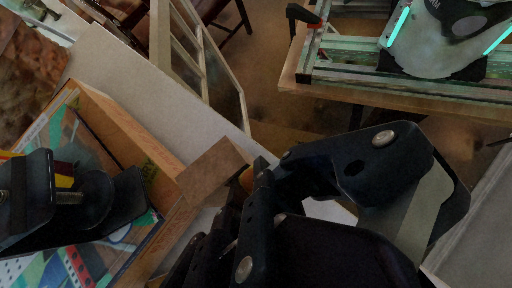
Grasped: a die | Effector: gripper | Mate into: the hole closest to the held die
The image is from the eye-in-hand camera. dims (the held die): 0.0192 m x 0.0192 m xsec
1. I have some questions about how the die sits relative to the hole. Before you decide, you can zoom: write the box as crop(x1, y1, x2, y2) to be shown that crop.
crop(200, 100, 300, 200)
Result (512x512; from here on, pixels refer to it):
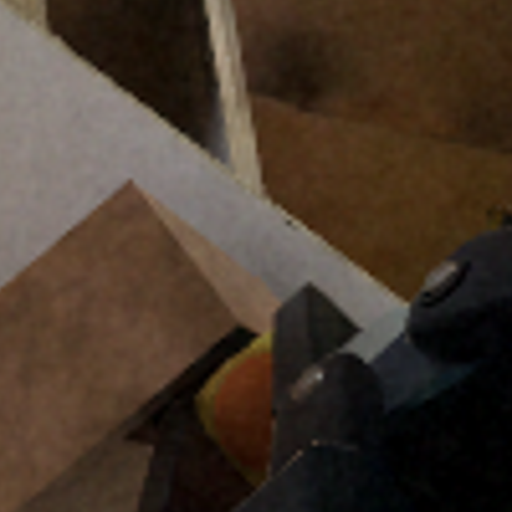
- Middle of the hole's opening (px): x=196, y=403
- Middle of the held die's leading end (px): x=244, y=362
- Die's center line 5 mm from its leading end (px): x=264, y=388
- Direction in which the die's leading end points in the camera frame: [-0.62, -0.74, 0.26]
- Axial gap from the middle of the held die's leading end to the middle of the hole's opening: 0.0017 m
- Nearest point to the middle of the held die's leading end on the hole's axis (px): x=202, y=412
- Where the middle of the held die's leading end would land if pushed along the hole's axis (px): x=238, y=354
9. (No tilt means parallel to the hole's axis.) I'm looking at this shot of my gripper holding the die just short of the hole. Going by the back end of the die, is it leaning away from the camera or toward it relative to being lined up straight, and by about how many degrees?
Away from the camera, 6.8°
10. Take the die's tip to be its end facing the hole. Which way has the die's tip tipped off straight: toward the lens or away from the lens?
Toward the lens, by 6.8°.
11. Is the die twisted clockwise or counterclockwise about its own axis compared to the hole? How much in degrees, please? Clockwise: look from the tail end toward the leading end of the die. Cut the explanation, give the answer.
0.6° clockwise
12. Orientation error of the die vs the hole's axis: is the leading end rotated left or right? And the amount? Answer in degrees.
1.7° left
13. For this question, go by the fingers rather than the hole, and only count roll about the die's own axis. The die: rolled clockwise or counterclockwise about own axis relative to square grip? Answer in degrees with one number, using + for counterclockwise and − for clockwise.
-9.6
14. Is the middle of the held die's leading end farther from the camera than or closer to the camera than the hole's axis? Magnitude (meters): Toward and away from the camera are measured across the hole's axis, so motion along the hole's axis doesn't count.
Can't tell exactly from this view: probably between 0.0170 m closer and 0.0050 m closer. A closer look or another angle would help.
